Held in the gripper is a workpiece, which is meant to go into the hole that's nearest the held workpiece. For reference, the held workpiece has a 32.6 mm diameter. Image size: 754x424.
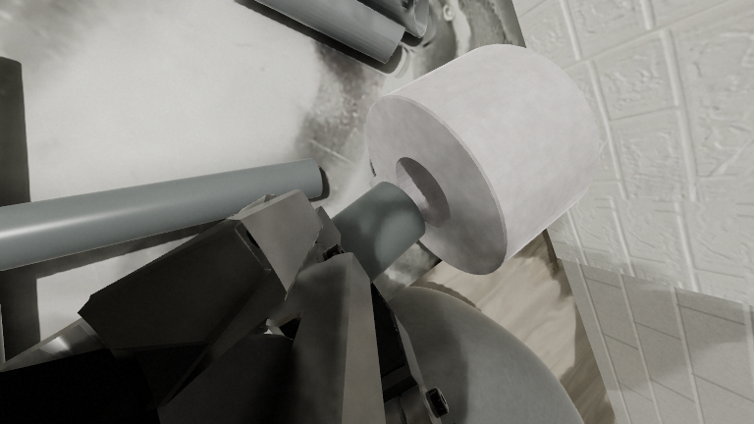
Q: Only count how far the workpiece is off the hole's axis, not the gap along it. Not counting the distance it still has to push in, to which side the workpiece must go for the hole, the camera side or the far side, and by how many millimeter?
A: To the camera side, 14.4 mm.
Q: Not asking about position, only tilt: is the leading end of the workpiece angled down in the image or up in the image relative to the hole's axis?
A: Up
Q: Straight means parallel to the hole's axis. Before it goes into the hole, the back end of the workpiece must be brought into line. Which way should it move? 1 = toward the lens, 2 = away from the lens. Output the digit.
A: 2
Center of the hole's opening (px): (420, 193)
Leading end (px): (399, 209)
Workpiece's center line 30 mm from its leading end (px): (352, 249)
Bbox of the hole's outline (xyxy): [395, 157, 450, 228]
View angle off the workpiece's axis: 64 degrees
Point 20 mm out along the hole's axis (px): (383, 218)
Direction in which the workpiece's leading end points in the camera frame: [0.73, -0.58, 0.37]
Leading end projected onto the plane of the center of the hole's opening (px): (411, 202)
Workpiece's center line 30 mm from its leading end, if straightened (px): (347, 245)
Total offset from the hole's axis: 14.4 mm
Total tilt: 8 degrees
